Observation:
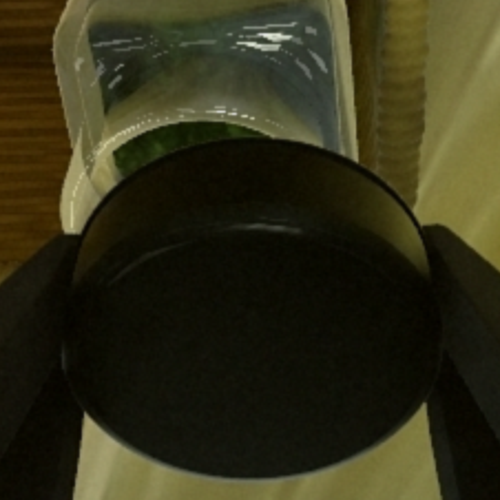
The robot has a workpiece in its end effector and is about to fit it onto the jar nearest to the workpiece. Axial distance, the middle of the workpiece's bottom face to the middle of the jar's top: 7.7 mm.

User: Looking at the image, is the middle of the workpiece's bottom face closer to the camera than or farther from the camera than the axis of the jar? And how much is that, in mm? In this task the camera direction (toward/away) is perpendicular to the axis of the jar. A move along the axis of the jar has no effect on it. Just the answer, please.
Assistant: 1.7 mm farther

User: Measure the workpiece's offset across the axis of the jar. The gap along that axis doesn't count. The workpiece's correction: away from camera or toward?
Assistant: Toward the camera.

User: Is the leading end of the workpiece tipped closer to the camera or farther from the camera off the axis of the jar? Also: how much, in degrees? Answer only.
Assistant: 1° farther

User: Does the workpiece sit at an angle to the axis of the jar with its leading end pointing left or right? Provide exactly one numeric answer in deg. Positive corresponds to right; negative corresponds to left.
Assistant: -1

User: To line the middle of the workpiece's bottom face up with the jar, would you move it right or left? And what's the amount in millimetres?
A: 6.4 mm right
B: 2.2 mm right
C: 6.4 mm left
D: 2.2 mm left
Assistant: C

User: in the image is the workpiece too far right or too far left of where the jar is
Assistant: too far right

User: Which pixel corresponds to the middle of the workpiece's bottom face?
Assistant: (252, 282)

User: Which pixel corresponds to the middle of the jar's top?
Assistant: (205, 227)

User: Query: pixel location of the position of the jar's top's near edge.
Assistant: (210, 104)

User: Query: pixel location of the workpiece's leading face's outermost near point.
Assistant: (265, 134)

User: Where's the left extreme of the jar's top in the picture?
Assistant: (57, 218)

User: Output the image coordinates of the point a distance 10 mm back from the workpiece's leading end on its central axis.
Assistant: (252, 343)

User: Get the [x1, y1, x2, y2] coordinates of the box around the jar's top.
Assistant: [59, 105, 350, 329]

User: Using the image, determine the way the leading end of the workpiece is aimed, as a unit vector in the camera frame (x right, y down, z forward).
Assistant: [-0.02, -0.52, 0.85]

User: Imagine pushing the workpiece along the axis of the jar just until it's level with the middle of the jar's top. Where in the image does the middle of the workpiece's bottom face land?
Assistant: (254, 240)

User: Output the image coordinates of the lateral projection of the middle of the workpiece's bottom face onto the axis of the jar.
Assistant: (201, 269)
